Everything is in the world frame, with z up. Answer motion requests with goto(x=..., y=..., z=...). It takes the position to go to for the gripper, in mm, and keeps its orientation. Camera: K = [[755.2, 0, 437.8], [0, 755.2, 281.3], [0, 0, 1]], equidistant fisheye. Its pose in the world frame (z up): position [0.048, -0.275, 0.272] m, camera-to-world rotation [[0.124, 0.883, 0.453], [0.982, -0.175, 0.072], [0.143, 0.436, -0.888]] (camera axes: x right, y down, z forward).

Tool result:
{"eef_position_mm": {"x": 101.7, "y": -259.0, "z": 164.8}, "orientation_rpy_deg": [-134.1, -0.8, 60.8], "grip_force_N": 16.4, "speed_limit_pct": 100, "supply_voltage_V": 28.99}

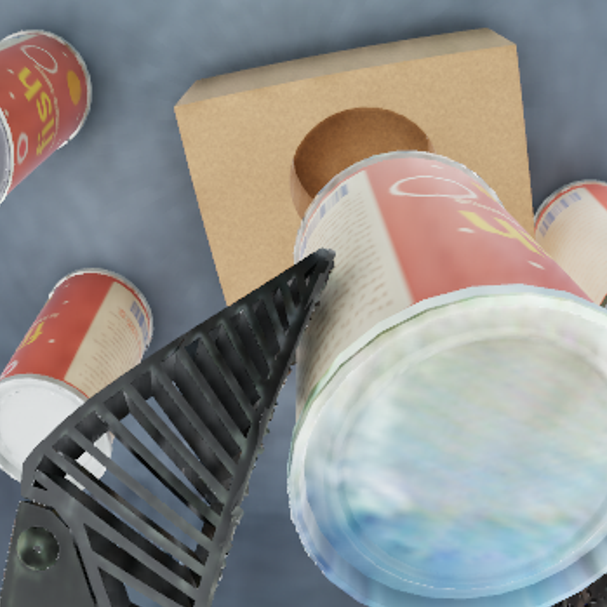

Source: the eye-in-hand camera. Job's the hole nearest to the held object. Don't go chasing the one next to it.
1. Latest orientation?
[-134.1, -0.8, 60.8]
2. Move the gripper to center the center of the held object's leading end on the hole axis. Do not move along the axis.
goto(x=111.3, y=-264.8, z=164.8)
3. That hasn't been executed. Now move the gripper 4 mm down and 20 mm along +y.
goto(x=101.7, y=-239.0, z=160.8)
